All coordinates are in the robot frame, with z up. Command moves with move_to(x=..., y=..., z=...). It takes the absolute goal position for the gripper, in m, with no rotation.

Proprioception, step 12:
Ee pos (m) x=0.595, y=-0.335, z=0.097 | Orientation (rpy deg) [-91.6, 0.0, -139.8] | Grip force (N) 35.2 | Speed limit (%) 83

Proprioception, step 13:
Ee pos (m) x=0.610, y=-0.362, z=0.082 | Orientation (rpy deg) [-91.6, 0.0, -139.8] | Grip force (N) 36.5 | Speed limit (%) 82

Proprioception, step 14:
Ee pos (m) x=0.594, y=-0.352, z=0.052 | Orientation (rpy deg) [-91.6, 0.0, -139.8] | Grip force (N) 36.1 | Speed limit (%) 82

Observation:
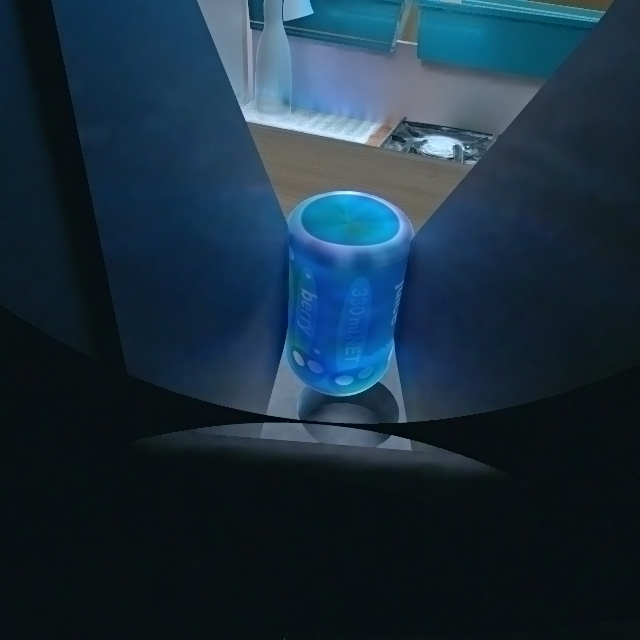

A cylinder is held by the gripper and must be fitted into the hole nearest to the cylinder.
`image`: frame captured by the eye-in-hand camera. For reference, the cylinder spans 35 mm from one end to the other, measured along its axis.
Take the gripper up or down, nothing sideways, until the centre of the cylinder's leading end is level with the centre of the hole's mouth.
move_to(x=0.594, y=-0.352, z=0.038)

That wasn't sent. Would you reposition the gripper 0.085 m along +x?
move_to(x=0.679, y=-0.352, z=0.052)
